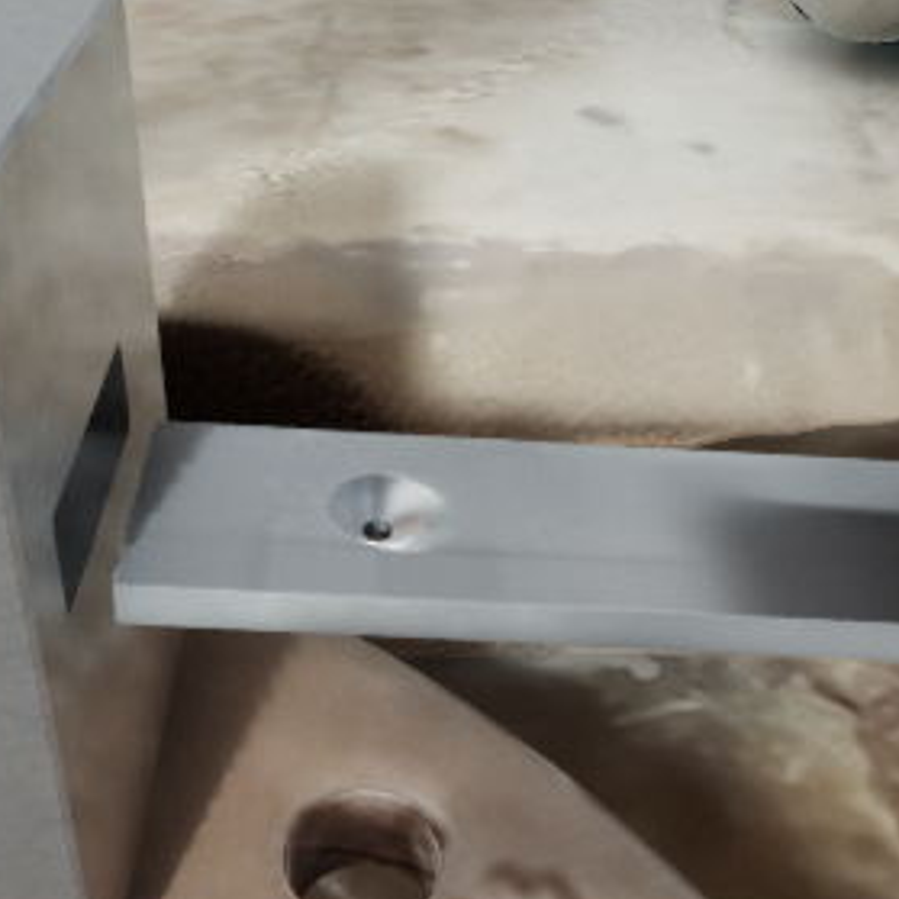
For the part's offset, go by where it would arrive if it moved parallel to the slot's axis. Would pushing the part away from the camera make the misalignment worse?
Yes

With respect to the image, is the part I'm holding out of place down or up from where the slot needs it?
down

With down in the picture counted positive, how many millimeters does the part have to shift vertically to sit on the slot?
-4.1 mm

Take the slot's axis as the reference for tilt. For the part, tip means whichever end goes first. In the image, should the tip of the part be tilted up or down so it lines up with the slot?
down

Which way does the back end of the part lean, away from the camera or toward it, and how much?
Away from the camera, 2 degrees.
